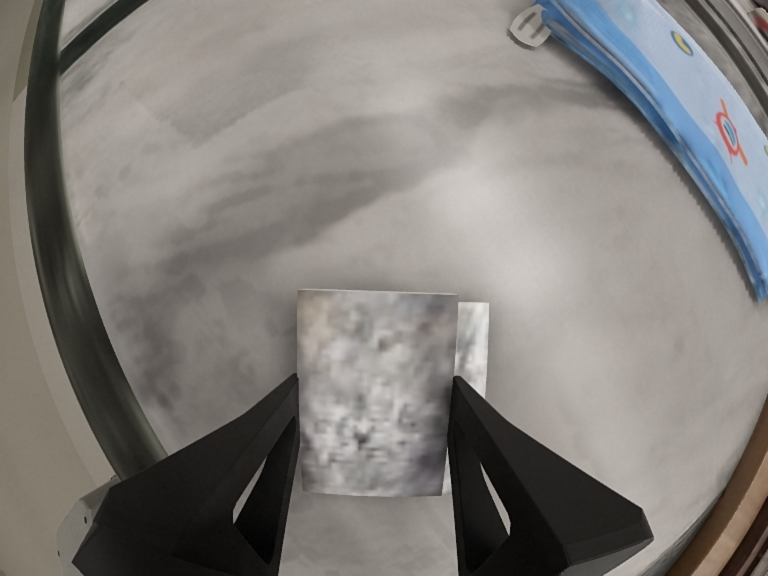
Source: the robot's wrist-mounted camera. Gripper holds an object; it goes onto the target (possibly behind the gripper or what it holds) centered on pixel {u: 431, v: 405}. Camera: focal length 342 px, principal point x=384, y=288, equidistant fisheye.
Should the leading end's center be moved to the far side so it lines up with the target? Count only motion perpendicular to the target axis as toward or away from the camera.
Yes
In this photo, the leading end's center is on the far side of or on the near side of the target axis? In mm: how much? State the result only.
Near side, 11.5 mm
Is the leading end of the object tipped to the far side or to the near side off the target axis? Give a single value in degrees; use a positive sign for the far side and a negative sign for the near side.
-5
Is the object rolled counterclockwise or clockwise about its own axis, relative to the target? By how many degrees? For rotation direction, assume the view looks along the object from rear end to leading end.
0°
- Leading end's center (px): x=375, y=393
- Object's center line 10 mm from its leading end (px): x=374, y=403
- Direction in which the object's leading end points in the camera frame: [-0.01, -0.03, 1.00]
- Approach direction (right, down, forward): [0.00, 0.06, 1.00]
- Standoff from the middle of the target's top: 7.8 mm
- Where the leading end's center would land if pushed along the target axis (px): x=375, y=388
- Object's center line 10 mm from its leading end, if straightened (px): x=374, y=400
